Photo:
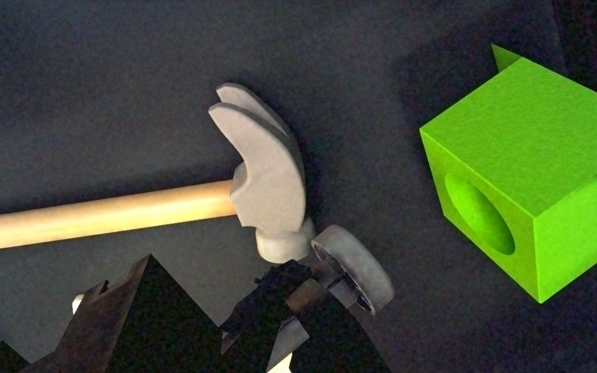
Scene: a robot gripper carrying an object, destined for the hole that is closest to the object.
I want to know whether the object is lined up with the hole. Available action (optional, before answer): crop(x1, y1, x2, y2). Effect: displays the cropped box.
crop(210, 13, 570, 373)
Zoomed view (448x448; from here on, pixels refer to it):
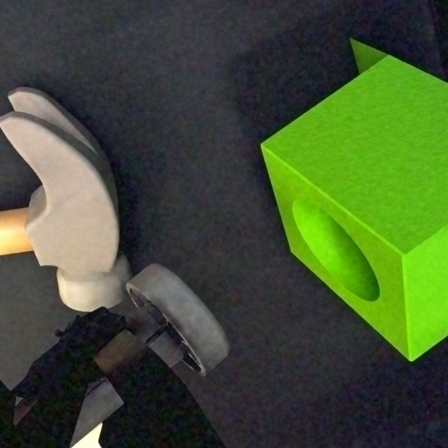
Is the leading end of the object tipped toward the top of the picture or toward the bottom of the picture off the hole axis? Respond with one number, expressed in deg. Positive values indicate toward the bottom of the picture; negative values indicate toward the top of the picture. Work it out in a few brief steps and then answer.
Leading end at [191, 305]
30 mm back along its center line: [107, 378]
If it were straight, that would be at [101, 369]
The difference has a component of 11.2 px toward the bottom of the picture
At about 3.81 px/mm, that's 11.2 / 3.81 = 2.9 mm
Its back end leans asin(2.9 / 30) = 6° that way, so its leading end points toward the top of the picture
Answer: -6
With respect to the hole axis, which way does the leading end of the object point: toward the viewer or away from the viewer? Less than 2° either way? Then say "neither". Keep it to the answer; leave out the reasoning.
Away
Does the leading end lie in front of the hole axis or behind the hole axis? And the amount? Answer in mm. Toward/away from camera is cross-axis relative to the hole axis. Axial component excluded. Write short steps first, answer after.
Leading end at [191, 305], hole at [333, 250]
Gap along the axis ≈ 41.8 mm
Pushed straight in, it lands at [313, 219]
Its miss has a component of 3.5 px toward the viewer
Scale that way ≈ 1.14 px/mm
Offset = 3.5 / 1.14 = 3.1 mm
Answer: In front, 3.1 mm
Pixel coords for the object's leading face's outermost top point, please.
[153, 262]
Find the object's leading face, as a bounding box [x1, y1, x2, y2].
[153, 260, 232, 351]
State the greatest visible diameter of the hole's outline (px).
128 px
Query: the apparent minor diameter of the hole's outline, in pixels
39 px
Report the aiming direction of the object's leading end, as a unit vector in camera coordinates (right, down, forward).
[0.76, -0.61, 0.20]
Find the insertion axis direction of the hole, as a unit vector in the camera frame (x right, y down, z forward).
[0.82, -0.57, 0.06]
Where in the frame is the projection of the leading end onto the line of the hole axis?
[212, 336]
